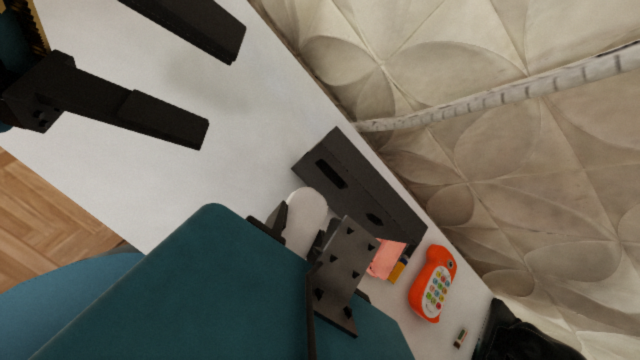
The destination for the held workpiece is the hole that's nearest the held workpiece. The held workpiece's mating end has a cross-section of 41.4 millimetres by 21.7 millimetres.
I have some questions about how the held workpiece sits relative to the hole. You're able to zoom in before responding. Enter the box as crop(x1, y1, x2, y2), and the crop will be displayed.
crop(230, 140, 360, 270)
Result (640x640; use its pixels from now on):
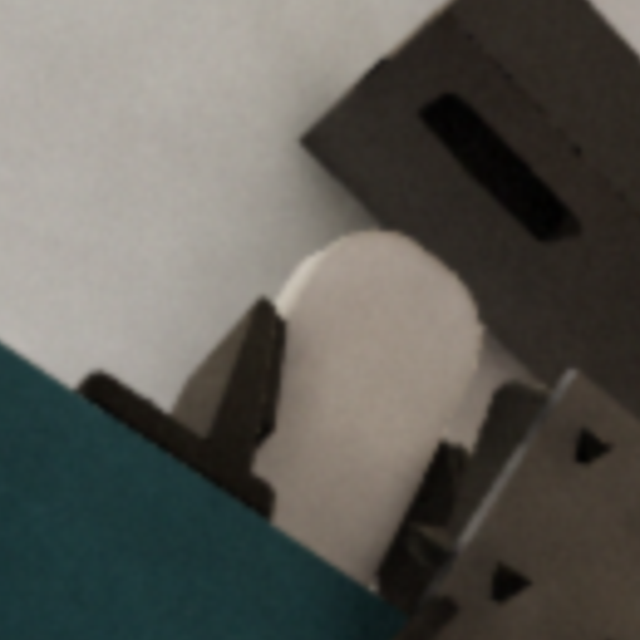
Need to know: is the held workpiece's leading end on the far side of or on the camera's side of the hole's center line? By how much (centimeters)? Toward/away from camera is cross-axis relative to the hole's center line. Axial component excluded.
Hard to tell from this view: somewhere between 0.40 cm to the camera's side and 0.80 cm to the far side. I'd look again from closer, or from another side.
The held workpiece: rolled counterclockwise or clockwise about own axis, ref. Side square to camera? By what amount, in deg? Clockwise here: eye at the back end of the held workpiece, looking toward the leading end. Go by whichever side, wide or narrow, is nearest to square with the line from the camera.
clockwise, 18 deg
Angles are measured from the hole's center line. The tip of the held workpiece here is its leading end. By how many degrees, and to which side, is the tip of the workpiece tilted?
11° to the left
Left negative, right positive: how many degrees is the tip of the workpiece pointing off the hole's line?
-11°
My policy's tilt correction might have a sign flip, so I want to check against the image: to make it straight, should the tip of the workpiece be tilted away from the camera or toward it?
The tip should be tilted toward the camera.
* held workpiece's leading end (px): (416, 264)
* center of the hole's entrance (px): (498, 171)
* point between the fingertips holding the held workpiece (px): (331, 419)
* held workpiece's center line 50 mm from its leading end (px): (305, 463)
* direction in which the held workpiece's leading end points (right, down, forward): [0.42, -0.74, 0.53]
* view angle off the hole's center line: 65 deg
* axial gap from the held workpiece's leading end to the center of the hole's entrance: 3.05 cm
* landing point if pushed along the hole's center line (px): (498, 170)
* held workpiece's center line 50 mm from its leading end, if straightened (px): (261, 441)
